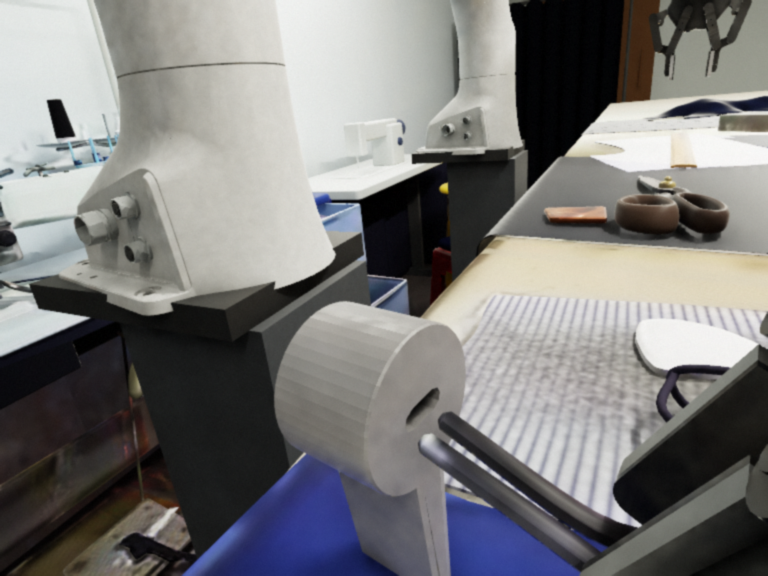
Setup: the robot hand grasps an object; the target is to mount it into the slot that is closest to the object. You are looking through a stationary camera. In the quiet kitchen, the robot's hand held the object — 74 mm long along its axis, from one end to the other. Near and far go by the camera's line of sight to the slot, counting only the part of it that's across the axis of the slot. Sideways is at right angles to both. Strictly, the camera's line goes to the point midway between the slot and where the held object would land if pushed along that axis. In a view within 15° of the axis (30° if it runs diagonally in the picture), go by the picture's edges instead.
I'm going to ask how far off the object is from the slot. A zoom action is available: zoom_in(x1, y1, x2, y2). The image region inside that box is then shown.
zoom_in(290, 196, 670, 576)
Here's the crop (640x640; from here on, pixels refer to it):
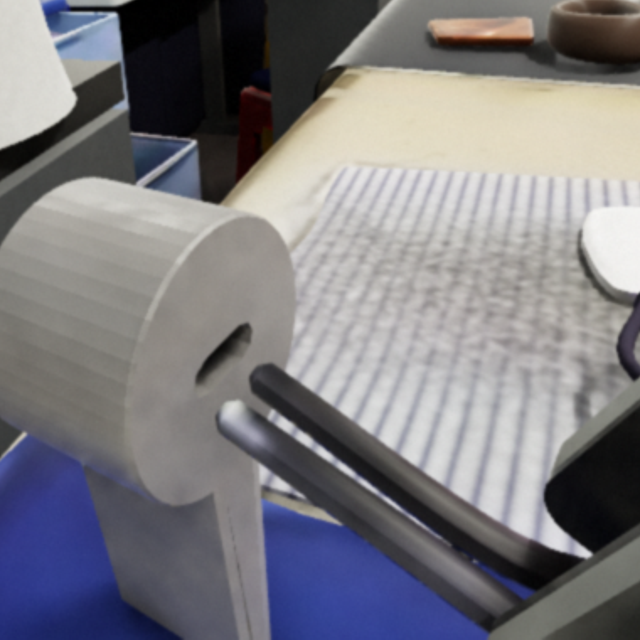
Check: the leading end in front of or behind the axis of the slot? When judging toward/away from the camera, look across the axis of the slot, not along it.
In front
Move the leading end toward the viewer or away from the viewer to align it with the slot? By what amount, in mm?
Away, 3.2 mm
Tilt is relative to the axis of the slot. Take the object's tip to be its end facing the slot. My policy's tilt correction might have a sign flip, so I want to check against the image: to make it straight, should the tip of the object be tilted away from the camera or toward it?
The tip should be tilted away from the camera.
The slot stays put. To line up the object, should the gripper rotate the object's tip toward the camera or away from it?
Rotate the tip 14° away from the camera.
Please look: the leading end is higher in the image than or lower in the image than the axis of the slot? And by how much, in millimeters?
Lower, 2.9 mm
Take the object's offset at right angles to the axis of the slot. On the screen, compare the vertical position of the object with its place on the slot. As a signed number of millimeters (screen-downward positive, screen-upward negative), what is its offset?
+2.9 mm
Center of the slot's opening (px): (224, 358)
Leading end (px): (237, 389)
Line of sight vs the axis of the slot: 61°
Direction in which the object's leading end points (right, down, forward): [-0.76, -0.47, 0.45]
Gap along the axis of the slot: 4.7 mm
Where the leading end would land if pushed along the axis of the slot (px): (204, 376)
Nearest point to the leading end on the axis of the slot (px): (256, 370)
